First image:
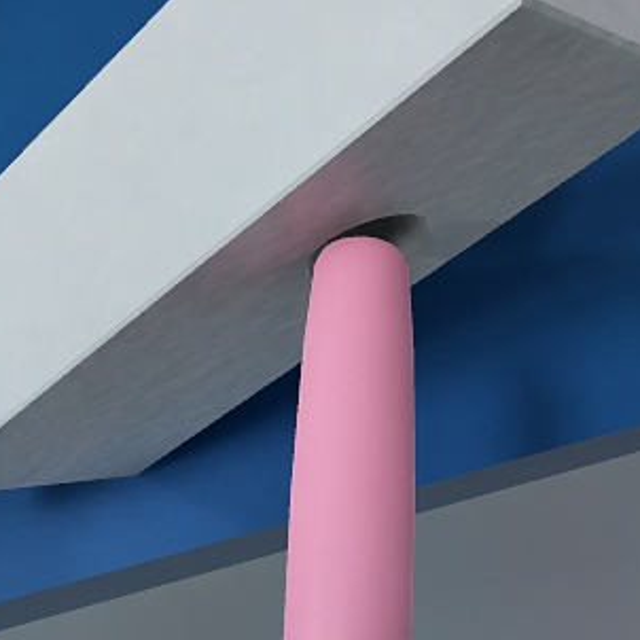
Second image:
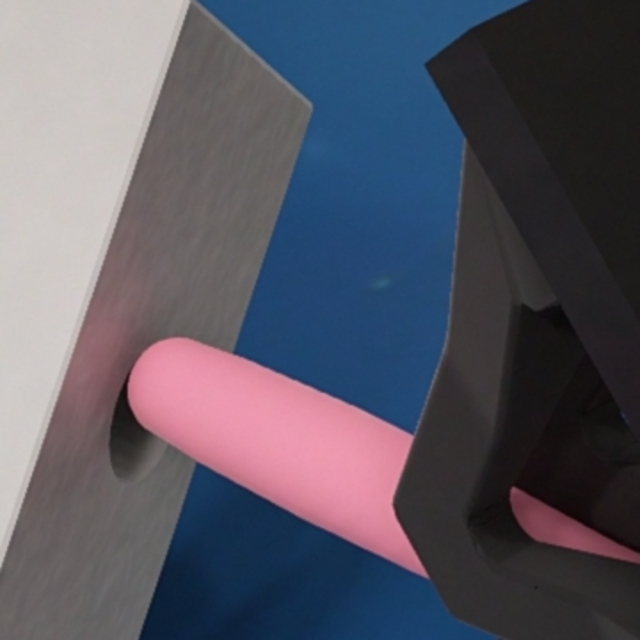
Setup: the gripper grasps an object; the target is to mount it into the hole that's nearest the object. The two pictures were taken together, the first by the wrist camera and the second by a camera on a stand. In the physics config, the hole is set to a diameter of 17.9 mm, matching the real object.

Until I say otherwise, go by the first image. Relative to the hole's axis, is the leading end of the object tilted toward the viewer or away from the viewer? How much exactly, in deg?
12 degrees away
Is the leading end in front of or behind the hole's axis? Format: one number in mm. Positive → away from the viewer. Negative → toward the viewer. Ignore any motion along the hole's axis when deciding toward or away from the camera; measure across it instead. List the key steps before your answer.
The first image: leading end at (362, 258), hole at (369, 248)
The second image: leading end at (162, 381), hole at (147, 413)
Let g be the gap along the axis, d the offset away from the first image's camera, and s the offset to the right in the first image
s ≈ -1.4 mm
In the first image it looks 0.8 mm out along the axis: 0.93 g + 0.37 d = 0.8
In the second image it looks -4.2 mm across the axis (down is positive): 0.65 d - 0.76 s = -4.2
Solving: g = 4.1 mm, d = -8.1 mm
So: -8.1
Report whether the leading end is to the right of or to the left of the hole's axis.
Left
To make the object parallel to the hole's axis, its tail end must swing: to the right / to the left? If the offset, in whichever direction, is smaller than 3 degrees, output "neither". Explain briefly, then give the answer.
Leading end at (362, 258)
30 mm back along its center line: (353, 496)
If it were straight, that would be at (448, 491)
The difference has a component of 89.3 px to the left
At about 9.04 px/mm, that's 89.3 / 9.04 = 9.9 mm
Its tail end leans asin(9.9 / 30) = 19° that way, so its leading end points to the right
So: Right
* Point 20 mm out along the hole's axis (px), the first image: (421, 388)
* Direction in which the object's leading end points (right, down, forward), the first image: [0.02, -0.79, 0.61]
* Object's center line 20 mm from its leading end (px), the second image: (272, 435)
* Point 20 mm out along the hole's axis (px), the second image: (293, 456)
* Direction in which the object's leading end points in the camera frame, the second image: [-0.60, -0.30, 0.74]
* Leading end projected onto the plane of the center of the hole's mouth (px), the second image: (133, 372)
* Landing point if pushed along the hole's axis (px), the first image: (351, 231)
